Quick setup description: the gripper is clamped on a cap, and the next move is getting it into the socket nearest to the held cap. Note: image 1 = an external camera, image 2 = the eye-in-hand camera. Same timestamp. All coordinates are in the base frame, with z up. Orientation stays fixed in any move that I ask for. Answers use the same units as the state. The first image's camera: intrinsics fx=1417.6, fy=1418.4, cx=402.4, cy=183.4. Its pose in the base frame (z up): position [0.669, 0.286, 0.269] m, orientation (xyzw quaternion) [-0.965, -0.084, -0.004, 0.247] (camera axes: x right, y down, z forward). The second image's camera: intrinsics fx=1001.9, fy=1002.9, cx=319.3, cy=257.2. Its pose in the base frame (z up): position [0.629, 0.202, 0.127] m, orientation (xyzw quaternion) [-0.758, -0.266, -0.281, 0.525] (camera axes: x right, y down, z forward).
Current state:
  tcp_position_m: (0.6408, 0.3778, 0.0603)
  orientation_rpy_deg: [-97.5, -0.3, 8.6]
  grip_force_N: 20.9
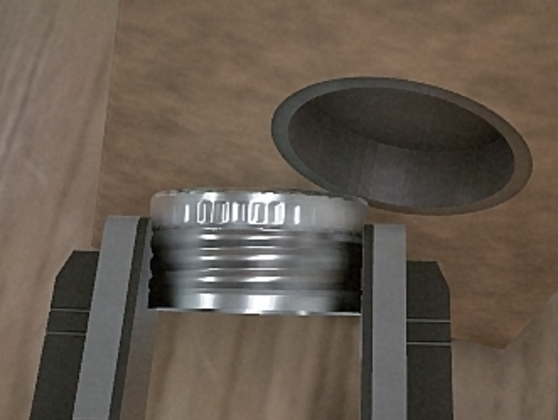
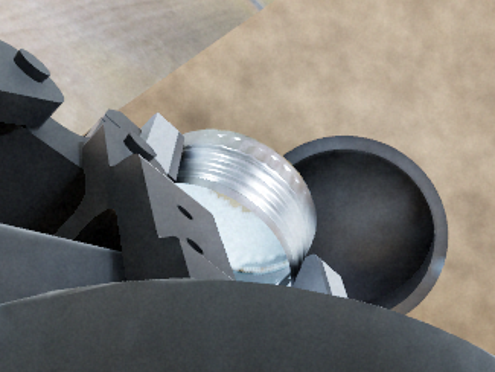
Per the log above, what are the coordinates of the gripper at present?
(0.6408, 0.3778, 0.0603)
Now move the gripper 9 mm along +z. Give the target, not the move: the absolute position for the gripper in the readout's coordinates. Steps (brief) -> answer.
Now at (0.6408, 0.3778, 0.0603)
Move by (0.0000, 0.0000, 0.0090)
x: 0.6408 + 0.0000 = 0.6408
y: 0.3778 + 0.0000 = 0.3778
z: 0.0603 + 0.0090 = 0.0693
So: (0.6408, 0.3778, 0.0693)
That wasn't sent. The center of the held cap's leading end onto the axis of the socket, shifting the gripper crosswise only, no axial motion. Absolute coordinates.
(0.6622, 0.3778, 0.0699)
